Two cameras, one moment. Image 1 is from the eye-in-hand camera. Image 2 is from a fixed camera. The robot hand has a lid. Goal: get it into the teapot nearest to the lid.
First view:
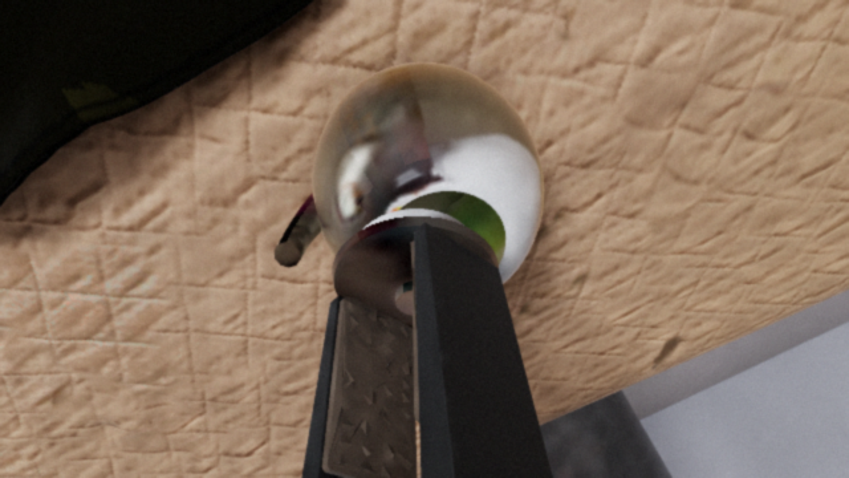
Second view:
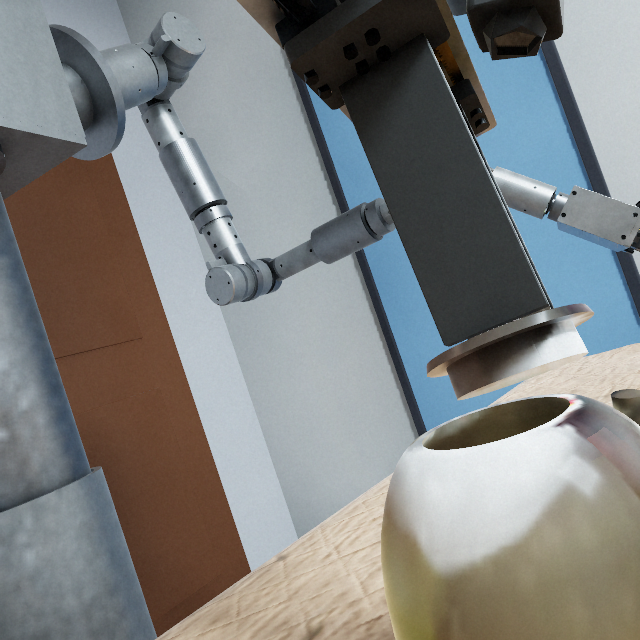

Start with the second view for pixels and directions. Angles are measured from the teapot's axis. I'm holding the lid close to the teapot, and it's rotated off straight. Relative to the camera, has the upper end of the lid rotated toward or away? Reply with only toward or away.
away
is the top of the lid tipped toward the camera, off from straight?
no
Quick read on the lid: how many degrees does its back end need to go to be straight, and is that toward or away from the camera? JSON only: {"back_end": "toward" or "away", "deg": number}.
{"back_end": "toward", "deg": 13}
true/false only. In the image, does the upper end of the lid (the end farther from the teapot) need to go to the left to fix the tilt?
false
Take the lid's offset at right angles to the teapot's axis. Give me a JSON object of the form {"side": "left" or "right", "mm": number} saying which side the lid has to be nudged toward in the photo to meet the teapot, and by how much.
{"side": "left", "mm": 10.6}
